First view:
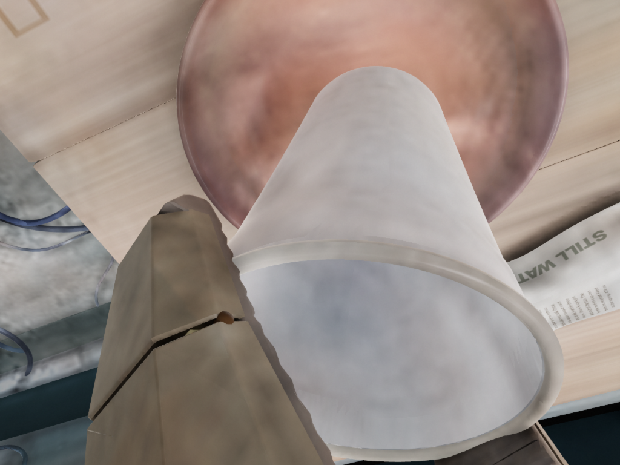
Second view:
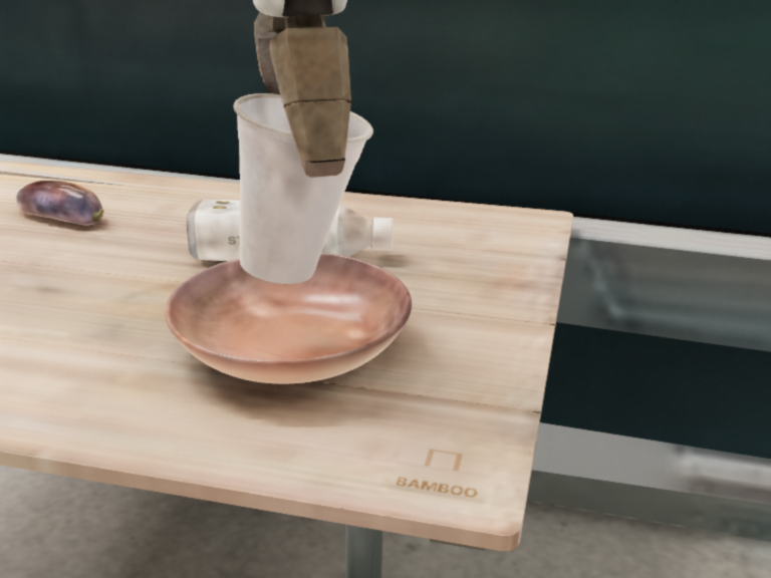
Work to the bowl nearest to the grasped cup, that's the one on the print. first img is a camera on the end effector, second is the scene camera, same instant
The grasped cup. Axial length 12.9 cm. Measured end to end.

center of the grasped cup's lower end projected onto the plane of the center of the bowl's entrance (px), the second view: (279, 308)
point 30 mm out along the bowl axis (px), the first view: (378, 153)
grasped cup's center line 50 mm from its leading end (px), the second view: (286, 210)
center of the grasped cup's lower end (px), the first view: (374, 128)
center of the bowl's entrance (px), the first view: (371, 127)
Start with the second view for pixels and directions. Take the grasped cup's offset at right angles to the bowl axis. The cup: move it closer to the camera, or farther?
Farther
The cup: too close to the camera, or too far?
Too close
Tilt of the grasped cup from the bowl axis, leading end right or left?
left
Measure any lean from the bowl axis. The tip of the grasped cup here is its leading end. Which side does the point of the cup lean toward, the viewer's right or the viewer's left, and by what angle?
The viewer's left, 12°
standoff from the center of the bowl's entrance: 38.8 mm
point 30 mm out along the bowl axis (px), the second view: (288, 267)
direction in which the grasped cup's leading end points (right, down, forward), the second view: [-0.21, 0.88, 0.43]
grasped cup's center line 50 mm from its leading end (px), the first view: (368, 198)
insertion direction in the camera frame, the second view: [-0.01, 0.90, 0.44]
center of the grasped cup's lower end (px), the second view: (276, 266)
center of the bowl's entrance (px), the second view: (289, 299)
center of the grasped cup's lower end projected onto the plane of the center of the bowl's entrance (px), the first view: (364, 95)
